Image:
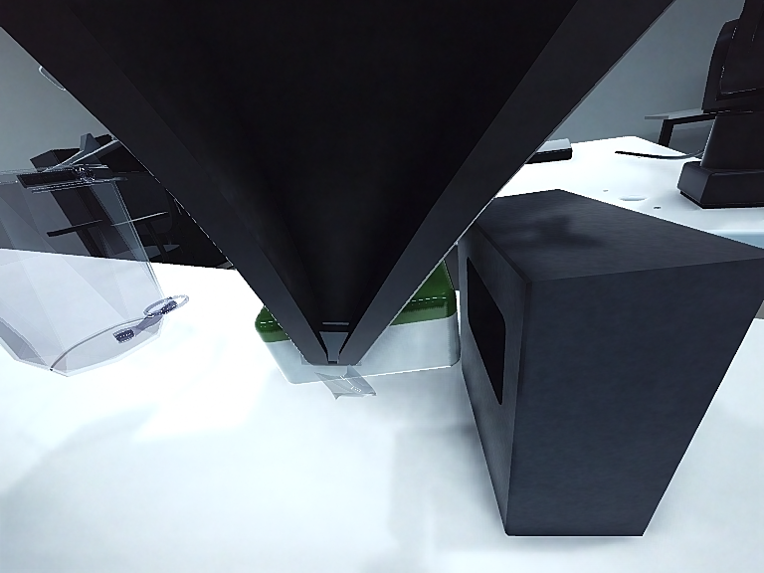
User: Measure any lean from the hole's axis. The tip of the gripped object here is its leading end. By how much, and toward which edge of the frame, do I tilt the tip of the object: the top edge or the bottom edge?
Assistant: 3° toward the bottom edge
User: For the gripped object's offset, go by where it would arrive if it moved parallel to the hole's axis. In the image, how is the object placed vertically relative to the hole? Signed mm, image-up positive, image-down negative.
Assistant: +9 mm
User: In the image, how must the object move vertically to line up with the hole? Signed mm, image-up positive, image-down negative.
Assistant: -9 mm
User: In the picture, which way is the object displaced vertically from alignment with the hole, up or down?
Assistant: Up
